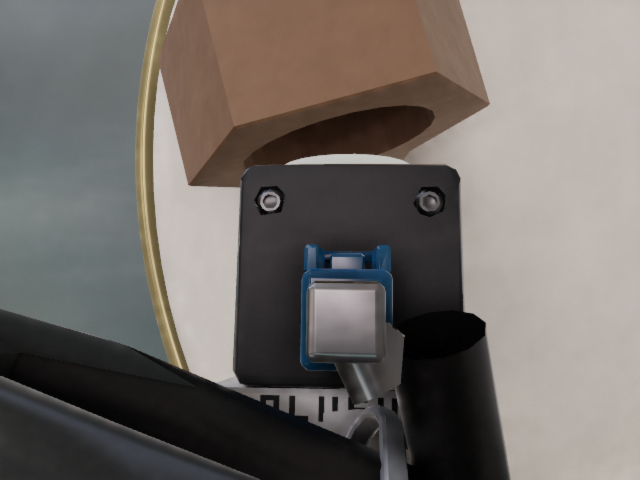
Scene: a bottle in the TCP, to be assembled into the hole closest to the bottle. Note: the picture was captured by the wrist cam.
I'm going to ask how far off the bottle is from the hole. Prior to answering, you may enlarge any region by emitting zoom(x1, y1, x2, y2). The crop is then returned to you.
zoom(120, 0, 480, 360)
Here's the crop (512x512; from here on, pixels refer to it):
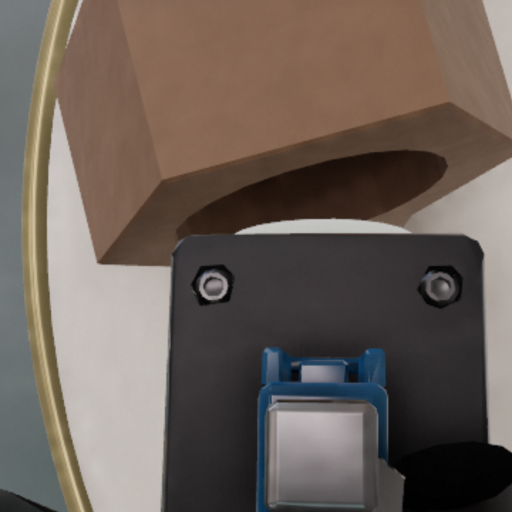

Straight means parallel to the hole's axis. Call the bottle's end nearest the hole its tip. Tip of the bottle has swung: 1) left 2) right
2

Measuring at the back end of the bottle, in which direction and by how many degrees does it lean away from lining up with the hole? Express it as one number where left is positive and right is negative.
+14°

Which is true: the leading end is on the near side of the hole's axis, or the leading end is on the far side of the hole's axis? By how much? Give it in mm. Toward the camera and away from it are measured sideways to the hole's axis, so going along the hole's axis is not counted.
far side, 10.7 mm

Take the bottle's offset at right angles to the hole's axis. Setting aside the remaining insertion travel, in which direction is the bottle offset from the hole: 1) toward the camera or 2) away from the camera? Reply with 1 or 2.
2
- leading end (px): [321, 241]
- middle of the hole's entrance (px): [310, 208]
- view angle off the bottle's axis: 78°
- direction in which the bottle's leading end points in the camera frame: [0.00, -1.00, 0.08]
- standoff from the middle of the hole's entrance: 6.1 mm
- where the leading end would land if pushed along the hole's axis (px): [315, 218]
